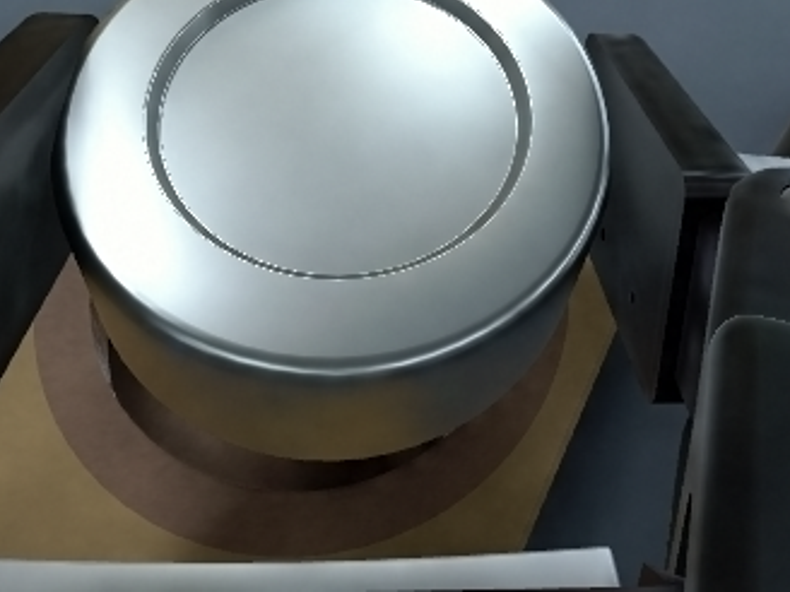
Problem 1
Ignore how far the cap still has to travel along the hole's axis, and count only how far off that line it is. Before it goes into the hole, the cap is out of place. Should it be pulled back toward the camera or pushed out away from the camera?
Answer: Pushed out

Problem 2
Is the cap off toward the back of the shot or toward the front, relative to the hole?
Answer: Toward the front

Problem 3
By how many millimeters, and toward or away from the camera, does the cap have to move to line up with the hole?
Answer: 4.6 mm away from the camera.

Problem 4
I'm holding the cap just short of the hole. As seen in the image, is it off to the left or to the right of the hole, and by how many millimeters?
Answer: To the right, 3.7 mm

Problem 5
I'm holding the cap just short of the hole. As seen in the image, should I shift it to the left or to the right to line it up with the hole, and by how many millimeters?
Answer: To the left, 3.7 mm

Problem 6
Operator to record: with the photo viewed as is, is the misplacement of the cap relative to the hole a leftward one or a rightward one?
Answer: Rightward
